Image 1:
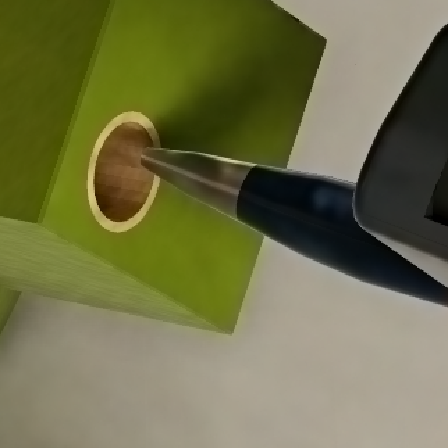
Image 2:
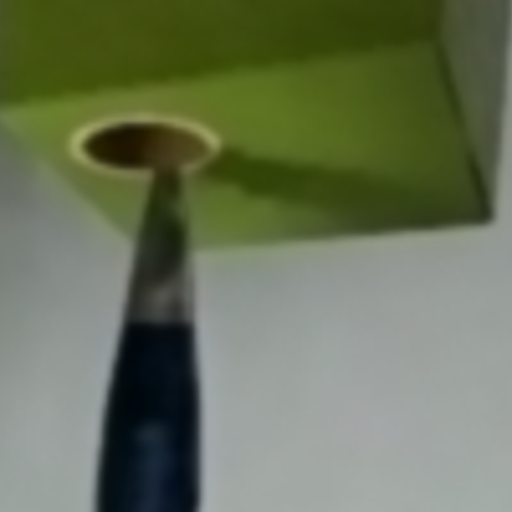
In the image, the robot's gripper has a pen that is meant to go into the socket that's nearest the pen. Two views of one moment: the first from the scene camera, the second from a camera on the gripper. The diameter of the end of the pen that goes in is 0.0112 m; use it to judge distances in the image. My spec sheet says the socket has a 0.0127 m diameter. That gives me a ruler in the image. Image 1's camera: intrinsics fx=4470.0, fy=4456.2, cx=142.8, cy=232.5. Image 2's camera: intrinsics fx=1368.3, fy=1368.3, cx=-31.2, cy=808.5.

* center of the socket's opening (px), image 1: (124, 171)
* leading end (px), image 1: (144, 156)
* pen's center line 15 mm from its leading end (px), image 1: (250, 193)
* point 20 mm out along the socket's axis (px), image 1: (254, 196)
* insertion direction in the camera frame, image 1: [-0.80, -0.16, 0.59]
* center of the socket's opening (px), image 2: (144, 147)
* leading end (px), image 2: (168, 165)
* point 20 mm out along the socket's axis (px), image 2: (132, 349)
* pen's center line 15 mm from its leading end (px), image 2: (158, 322)
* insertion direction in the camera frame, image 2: [0.05, -0.99, -0.10]
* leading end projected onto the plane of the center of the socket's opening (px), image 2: (169, 146)
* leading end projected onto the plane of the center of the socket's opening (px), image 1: (133, 154)
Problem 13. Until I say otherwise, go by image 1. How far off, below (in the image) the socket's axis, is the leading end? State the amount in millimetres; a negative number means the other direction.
-2.3
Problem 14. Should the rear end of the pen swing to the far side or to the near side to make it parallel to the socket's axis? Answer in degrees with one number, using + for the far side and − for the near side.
-13
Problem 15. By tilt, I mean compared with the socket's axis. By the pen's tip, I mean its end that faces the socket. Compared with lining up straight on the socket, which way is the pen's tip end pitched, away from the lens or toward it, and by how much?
Toward the lens, 13°
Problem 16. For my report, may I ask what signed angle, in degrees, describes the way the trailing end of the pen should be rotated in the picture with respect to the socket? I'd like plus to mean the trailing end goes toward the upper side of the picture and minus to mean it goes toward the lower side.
+8°
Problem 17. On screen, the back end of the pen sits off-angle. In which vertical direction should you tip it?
Up
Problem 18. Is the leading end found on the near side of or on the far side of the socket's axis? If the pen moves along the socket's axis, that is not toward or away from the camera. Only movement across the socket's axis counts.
far side
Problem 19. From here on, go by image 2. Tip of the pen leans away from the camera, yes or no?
No
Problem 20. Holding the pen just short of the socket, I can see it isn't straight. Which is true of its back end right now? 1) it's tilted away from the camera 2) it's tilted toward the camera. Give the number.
1
